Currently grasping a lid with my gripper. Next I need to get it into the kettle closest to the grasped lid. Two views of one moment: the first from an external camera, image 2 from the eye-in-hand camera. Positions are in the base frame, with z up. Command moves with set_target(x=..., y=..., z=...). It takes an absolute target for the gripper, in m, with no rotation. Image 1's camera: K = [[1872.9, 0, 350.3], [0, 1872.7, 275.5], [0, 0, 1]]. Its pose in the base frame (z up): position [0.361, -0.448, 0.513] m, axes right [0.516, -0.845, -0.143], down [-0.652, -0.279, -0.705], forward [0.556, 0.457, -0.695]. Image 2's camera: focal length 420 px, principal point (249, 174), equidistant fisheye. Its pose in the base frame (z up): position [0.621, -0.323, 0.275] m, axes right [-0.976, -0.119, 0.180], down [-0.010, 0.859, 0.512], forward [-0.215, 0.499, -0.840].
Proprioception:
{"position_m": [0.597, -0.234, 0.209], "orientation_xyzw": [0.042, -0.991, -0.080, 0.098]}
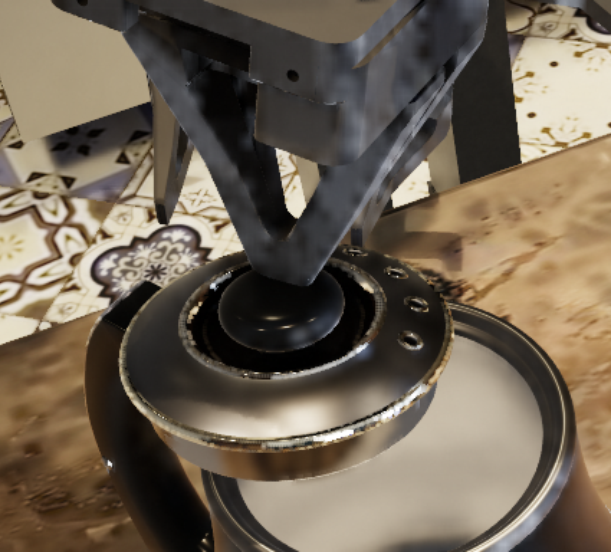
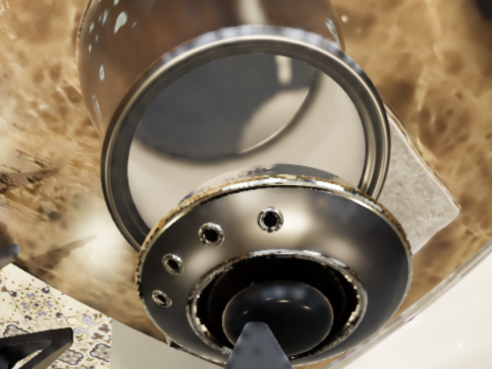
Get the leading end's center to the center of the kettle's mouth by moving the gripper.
set_target(x=0.603, y=-0.254, z=0.197)
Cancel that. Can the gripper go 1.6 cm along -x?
set_target(x=0.581, y=-0.234, z=0.209)
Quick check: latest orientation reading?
[0.042, -0.991, -0.080, 0.098]
